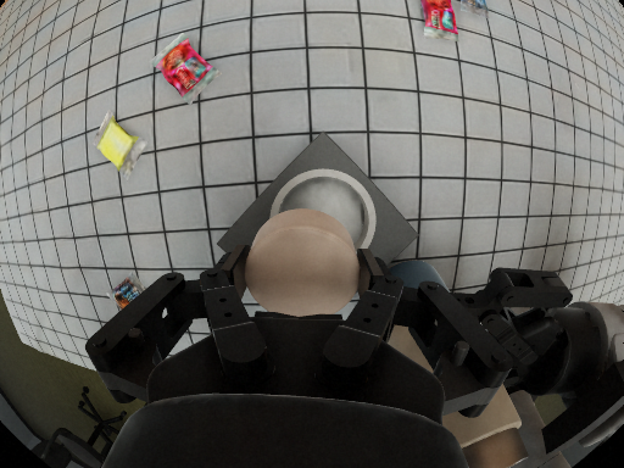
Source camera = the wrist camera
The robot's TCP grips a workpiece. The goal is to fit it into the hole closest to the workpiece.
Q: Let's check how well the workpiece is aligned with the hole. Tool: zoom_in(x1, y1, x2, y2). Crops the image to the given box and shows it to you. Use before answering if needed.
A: zoom_in(160, 100, 380, 320)
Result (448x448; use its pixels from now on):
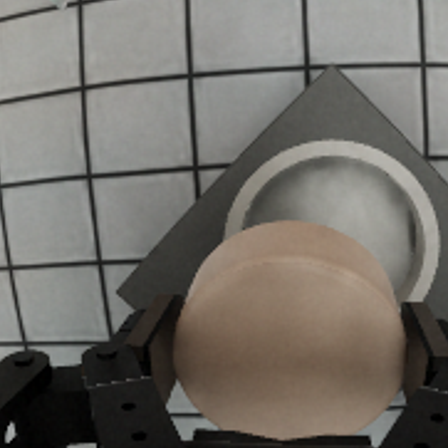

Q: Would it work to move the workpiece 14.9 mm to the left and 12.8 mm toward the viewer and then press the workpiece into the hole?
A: No. That move goes the wrong way. Swing the workpiece's tail end 11° toward the viewer, pivoting on its leading end. Move the workpiece 14.9 mm to the right and 12.8 mm toward the viewer. Then guide it straight in.

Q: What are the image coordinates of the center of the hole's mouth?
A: (332, 250)

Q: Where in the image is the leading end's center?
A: (291, 317)

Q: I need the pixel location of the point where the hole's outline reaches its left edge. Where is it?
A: (238, 256)

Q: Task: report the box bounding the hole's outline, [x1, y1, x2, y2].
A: [238, 155, 425, 337]

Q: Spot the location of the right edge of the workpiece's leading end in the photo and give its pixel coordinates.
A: (395, 311)

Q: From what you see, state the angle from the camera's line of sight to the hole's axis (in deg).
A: 14°

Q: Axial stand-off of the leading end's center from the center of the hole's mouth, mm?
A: Unclear from nearly end-on: probably 25 to 45 mm. A side view would help.

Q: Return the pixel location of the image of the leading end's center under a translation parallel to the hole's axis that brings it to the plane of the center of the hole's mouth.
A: (293, 287)
